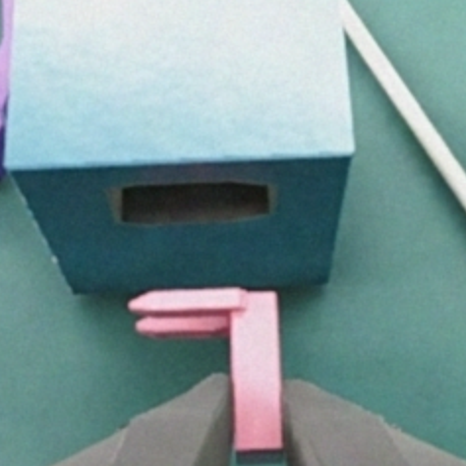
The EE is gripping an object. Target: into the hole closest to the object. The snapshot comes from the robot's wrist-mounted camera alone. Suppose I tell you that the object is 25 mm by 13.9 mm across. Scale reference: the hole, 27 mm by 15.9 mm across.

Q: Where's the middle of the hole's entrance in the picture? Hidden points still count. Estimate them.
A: [193, 203]
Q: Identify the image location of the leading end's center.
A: [204, 306]
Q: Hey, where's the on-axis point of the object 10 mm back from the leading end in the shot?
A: [205, 359]
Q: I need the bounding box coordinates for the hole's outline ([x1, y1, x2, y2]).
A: [113, 182, 269, 223]
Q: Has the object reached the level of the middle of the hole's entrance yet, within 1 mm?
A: No
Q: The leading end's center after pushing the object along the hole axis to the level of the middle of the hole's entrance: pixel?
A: [202, 219]
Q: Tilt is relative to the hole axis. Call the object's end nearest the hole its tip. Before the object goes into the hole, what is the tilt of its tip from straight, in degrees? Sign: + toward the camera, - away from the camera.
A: -4°
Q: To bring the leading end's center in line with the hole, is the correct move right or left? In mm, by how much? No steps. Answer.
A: Left, 1.5 mm
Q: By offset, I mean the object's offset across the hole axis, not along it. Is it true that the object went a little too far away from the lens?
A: Yes
